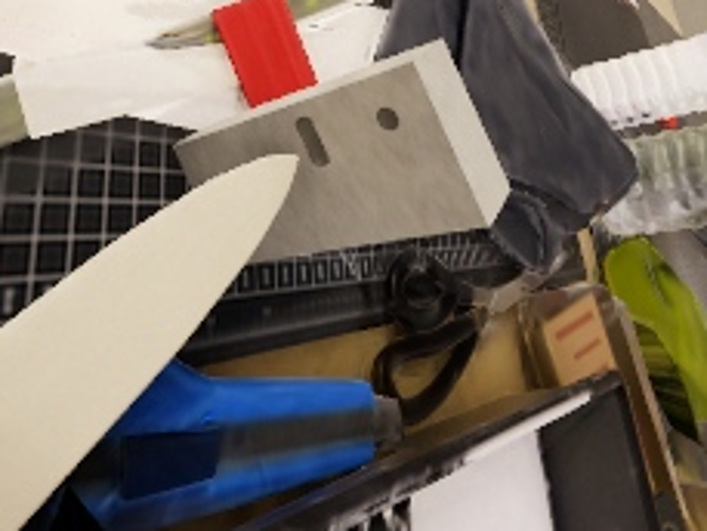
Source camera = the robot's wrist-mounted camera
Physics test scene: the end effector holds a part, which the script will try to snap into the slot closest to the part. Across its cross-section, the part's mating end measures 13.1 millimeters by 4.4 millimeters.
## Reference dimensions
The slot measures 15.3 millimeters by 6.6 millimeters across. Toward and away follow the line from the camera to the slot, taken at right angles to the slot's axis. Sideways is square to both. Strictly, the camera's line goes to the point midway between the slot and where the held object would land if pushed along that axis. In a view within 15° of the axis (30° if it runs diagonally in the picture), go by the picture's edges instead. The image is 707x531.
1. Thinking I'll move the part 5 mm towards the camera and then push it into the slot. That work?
No. Tilt the part's back end 3 degrees up in the image and 4 degrees away from the camera, pivoting on its leading end. Twist it 2 degrees clockwise, as seen from its back end. Then make that move, and slide it straight in.
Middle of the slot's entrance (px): (312, 141)
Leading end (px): (294, 157)
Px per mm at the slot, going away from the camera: 2.6
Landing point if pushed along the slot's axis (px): (302, 151)
